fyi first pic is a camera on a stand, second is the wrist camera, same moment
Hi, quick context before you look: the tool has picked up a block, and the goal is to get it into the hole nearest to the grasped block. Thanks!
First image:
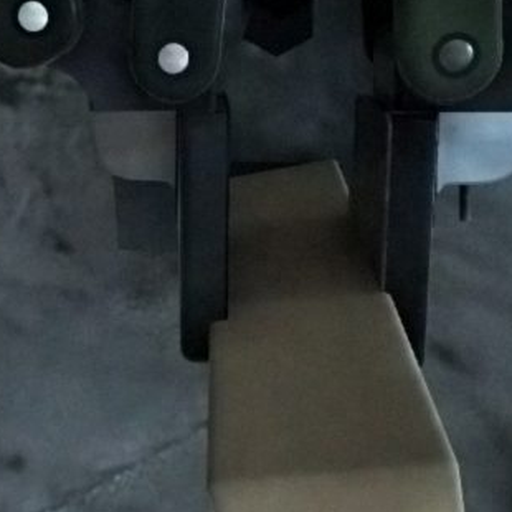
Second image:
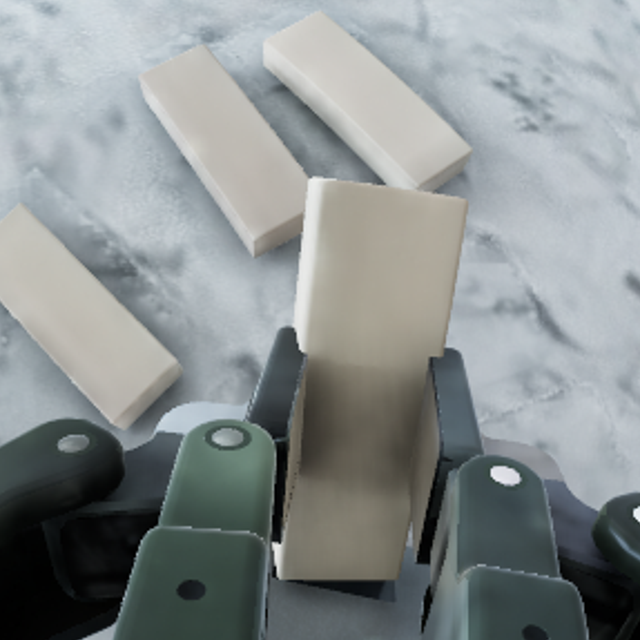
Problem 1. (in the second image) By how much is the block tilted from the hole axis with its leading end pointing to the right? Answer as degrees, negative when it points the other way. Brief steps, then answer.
Leading end at (334, 561)
50 mm back along its center line: (368, 326)
If it were straight, that would be at (398, 334)
The difference has a component of 31.6 px to the left
At about 5.64 px/mm, that's 31.6 / 5.64 = 5.6 mm
Its back end leans asin(5.6 / 50) = 6° that way, so its leading end points to the right
Answer: 6
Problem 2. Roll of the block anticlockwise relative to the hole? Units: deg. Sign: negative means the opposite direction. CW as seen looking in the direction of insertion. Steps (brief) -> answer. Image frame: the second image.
Across its leading end, its midline runs from (274, 560) to (391, 562)
Matched to the hole, that would run from (274, 554) to (393, 568)
So it's rolled about 11° anticlockwise
Answer: 11
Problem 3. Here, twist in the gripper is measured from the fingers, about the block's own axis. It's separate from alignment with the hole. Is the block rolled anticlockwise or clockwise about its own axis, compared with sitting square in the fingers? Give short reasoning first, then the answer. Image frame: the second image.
Across its leading end, its midline runs from (274, 560) to (391, 562)
Square in the fingers, that would run from (274, 554) to (393, 569)
So it's rolled about 12° anticlockwise
Answer: Anticlockwise
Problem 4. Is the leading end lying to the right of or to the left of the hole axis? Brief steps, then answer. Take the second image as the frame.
Leading end at (334, 561), hole at (335, 568)
Gap along the axis ≈ 1.7 mm
Pushed straight in, it lands at (332, 568)
Its miss has a component of 3.2 px to the left
Scale that way ≈ 4.73 px/mm
Offset = 3.2 / 4.73 = 0.7 mm
Answer: Left
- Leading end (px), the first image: (279, 200)
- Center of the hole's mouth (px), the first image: (276, 196)
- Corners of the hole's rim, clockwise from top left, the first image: (212, 160), (342, 164), (340, 233), (214, 226)
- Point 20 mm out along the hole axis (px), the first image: (272, 243)
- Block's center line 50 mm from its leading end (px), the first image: (309, 364)
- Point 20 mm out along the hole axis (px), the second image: (358, 487)
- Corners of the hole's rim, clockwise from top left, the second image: (278, 536), (392, 560), (396, 603), (270, 577)
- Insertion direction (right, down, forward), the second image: [-0.22, 0.86, 0.47]
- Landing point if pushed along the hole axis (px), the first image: (279, 196)
